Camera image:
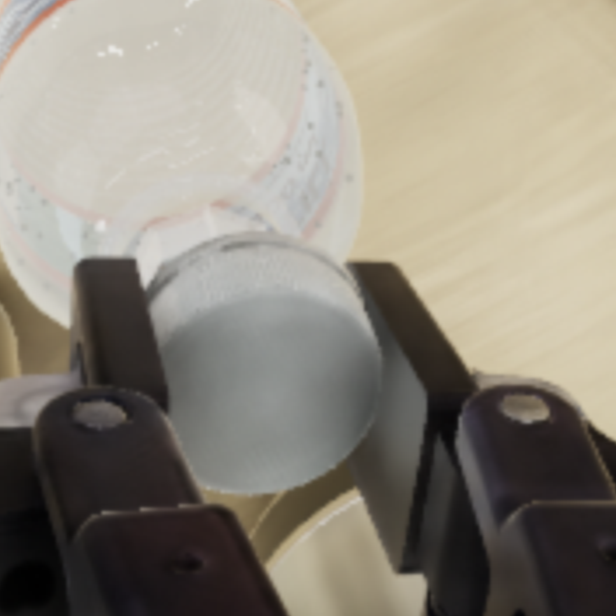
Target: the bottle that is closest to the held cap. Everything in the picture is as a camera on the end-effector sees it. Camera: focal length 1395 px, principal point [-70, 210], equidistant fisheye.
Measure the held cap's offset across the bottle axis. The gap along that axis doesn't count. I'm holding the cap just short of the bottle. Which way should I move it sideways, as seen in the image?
Left.

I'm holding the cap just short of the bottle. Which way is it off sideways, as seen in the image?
Right.

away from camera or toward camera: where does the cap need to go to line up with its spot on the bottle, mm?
away from camera, 10.6 mm
